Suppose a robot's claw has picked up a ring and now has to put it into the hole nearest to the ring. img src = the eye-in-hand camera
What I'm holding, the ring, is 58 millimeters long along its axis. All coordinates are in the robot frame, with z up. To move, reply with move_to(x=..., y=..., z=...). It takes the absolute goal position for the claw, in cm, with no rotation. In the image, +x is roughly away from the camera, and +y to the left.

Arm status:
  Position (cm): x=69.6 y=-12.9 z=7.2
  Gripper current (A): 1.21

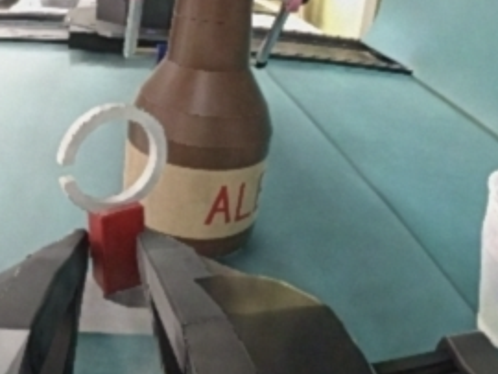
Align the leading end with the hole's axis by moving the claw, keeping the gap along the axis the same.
move_to(x=70.0, y=-13.8, z=7.2)

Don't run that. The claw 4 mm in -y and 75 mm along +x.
move_to(x=77.1, y=-13.3, z=7.2)
